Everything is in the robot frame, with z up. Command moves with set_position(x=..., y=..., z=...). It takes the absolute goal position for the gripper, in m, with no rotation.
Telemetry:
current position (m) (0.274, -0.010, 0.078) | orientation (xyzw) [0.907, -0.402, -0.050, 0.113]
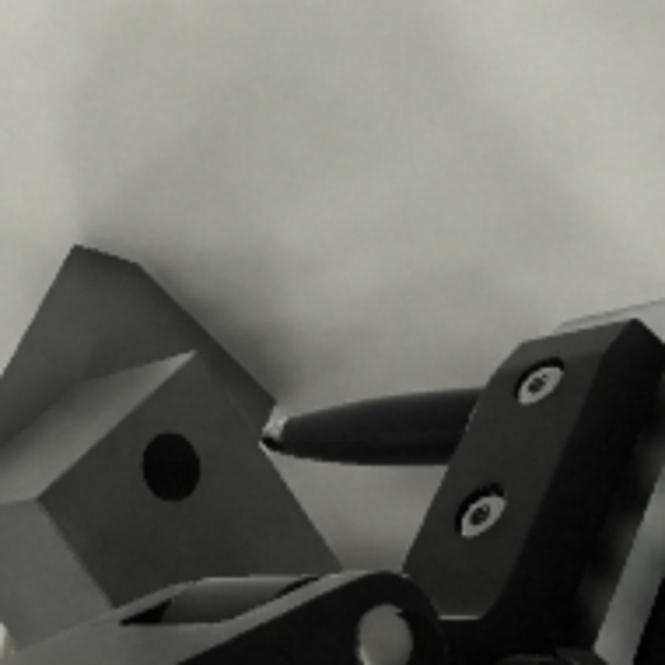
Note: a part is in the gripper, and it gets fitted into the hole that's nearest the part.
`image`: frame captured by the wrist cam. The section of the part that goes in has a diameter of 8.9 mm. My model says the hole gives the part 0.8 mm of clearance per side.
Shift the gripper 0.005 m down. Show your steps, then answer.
Now at (0.274, -0.010, 0.078)
Move by (0.000, 0.000, -0.005)
x: 0.274 + 0.000 = 0.274
y: -0.010 + 0.000 = -0.010
z: 0.078 - 0.005 = 0.073
So: set_position(x=0.274, y=-0.010, z=0.073)
